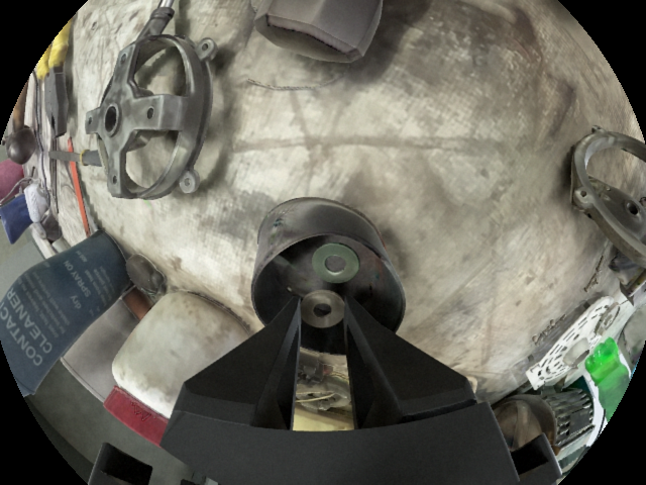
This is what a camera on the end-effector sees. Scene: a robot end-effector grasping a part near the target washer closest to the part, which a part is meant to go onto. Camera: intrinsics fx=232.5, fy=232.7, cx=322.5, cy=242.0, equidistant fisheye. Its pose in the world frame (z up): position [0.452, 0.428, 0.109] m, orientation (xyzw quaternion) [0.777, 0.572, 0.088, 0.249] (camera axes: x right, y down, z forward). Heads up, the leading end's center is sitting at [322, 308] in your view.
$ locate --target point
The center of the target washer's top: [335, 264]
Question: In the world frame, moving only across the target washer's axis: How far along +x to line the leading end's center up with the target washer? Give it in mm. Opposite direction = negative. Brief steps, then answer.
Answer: Move right ≈ 2.4 mm, along [0.46, 0.89, 0.00]
Move to the far side ≈ -13.3 mm, along [0.89, -0.46, 0.00]
x: 2.4 × 0.46 + -13.3 × 0.89 = -10.7 mm
=> -10.7
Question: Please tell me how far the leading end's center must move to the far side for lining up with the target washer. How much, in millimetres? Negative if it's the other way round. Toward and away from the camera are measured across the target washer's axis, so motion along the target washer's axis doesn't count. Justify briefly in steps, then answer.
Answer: Leading end at [322, 308], target washer at [335, 264]
Gap along the axis ≈ 21.4 mm
Pushed straight on, it lands at [327, 282]
Its miss has a component of 18.7 px to the far side
Scale that way ≈ 1.41 px/mm
Offset = 18.7 / 1.41 = 13.3 mm
=> -13.3
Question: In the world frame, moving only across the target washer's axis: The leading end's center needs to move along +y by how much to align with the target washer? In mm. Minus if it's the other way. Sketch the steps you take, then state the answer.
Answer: Move right ≈ 2.4 mm, along [0.46, 0.89, 0.00]
Move to the far side ≈ -13.3 mm, along [0.89, -0.46, 0.00]
y: 2.4 × 0.89 + -13.3 × -0.46 = 8.3 mm
=> 8.3
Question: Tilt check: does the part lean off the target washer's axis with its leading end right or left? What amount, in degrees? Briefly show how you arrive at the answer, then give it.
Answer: Leading end at [322, 308]
10 mm back along its center line: [322, 321]
If it were straight, that would be at [319, 323]
The difference has a component of 3.1 px right
At about 2.12 px/mm, that's 3.1 / 2.12 = 1.5 mm
Its rear end leans asin(1.5 / 10) = 9° that way, so its leading end points left
=> Left, 9°
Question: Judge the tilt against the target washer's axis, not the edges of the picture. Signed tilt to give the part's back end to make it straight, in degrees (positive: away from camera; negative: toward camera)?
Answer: +9°
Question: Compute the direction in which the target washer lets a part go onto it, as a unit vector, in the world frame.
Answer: [0.00, 0.00, -1.00]
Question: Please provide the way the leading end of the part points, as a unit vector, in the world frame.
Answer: [0.07, -0.20, -0.98]
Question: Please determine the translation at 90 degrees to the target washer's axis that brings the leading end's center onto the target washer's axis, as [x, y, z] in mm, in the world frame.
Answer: [-10.7, 8.1, 0.0]
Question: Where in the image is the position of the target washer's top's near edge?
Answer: [339, 243]
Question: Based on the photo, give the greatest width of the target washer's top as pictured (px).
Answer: 48 px
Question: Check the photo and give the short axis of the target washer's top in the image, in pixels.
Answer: 40 px
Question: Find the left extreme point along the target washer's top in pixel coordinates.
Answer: [311, 259]
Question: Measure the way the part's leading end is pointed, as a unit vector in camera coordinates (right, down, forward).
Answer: [-0.02, -0.37, 0.93]
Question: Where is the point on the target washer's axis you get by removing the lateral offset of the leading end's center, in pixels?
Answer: [330, 290]
